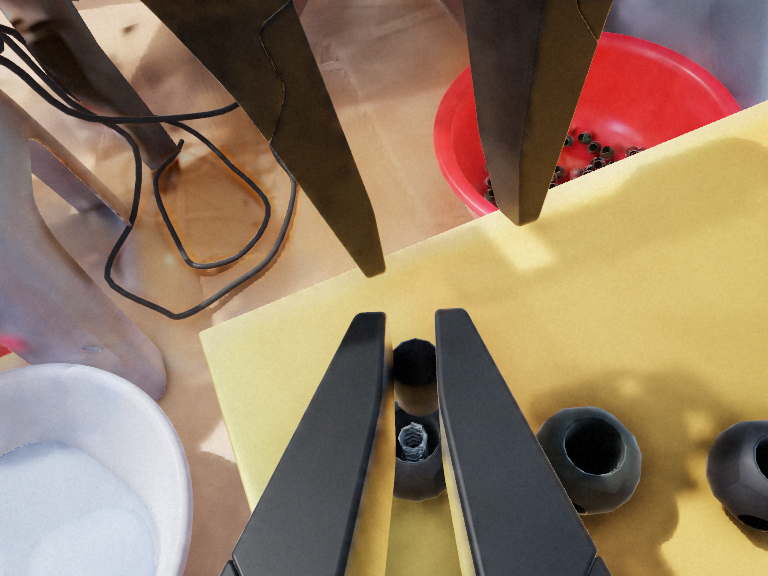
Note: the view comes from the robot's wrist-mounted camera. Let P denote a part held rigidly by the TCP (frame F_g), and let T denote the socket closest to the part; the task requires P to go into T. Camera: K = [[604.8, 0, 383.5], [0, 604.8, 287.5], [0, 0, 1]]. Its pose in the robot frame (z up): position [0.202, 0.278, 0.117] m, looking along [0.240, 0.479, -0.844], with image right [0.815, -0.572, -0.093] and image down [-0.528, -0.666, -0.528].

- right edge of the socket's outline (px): (439, 430)
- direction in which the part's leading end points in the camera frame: [0.10, 0.52, 0.85]
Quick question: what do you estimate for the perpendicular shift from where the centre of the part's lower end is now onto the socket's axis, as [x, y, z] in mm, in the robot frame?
[-3.6, -2.0, 0.0]
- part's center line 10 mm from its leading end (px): (416, 368)
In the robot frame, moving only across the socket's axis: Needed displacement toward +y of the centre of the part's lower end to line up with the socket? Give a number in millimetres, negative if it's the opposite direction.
-2
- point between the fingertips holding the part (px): (408, 332)
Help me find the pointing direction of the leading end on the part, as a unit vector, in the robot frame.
[0.02, 0.00, -1.00]
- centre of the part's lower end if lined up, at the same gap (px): (409, 417)
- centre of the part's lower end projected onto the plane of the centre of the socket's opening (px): (422, 412)
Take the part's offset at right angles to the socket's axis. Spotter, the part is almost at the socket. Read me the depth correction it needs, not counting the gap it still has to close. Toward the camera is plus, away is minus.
+4 mm
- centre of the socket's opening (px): (412, 434)
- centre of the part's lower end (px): (420, 394)
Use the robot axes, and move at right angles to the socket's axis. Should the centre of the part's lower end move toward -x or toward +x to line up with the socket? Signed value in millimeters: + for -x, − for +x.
4
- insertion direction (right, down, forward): [0.09, 0.53, 0.84]
